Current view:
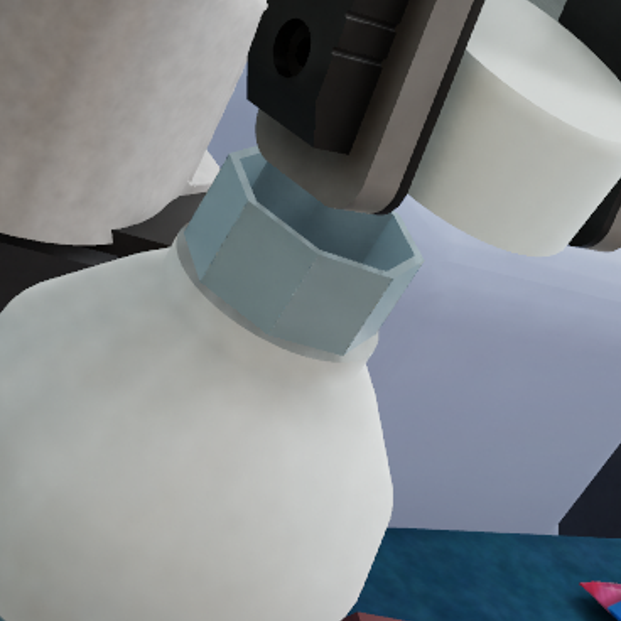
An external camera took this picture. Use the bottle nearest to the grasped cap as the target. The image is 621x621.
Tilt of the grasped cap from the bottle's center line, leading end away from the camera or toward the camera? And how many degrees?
4° away
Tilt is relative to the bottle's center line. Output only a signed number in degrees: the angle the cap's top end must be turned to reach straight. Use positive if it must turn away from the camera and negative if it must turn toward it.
4
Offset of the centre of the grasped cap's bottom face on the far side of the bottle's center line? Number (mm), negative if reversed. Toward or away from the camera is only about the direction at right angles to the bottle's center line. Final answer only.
-11
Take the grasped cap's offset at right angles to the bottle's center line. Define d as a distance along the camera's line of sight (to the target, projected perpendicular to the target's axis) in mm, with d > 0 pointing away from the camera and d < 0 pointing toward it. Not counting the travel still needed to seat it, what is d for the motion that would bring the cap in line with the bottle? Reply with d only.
11
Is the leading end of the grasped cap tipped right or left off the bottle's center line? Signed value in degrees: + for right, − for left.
-3
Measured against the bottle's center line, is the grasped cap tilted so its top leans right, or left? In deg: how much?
3° right
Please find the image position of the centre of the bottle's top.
(328, 208)
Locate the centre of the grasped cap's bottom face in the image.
(455, 158)
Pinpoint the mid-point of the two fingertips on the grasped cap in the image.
(463, 161)
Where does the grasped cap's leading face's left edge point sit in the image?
(337, 73)
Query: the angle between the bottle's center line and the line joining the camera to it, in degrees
68
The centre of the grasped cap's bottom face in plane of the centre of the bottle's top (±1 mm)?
no
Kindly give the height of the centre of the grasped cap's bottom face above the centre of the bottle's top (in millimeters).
20
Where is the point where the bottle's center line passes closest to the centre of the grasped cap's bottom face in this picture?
(400, 91)
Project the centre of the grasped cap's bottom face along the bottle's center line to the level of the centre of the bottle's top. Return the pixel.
(377, 277)
